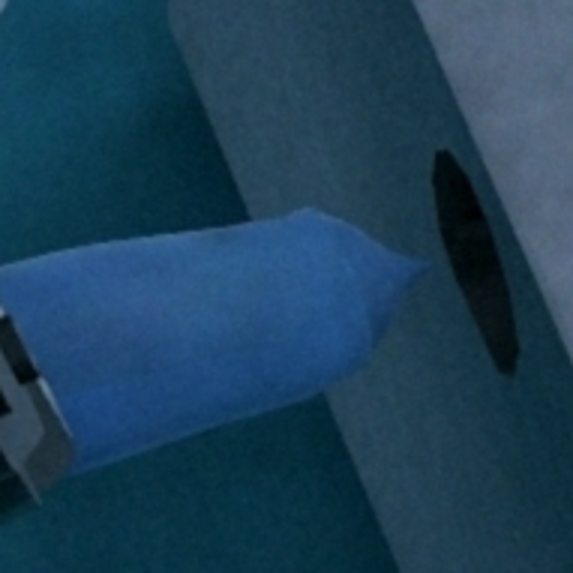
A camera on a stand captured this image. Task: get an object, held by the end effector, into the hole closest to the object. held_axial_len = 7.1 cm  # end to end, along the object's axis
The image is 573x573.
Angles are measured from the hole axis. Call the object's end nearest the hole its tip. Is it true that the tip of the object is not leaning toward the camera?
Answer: Yes
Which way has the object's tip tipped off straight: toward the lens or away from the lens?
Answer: Away from the lens, by 2°.
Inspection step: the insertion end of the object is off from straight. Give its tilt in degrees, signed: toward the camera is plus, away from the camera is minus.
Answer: -2°
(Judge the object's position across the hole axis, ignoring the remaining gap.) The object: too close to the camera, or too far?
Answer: Too close
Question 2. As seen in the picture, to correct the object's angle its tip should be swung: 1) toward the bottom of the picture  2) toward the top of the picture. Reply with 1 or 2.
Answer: 2
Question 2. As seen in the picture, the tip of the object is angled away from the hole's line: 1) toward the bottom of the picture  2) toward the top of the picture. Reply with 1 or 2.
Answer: 1
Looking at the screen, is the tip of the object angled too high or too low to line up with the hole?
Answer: Too low
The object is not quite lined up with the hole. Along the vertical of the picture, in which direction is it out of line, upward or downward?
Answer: Upward
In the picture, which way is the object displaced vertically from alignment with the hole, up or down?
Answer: Up
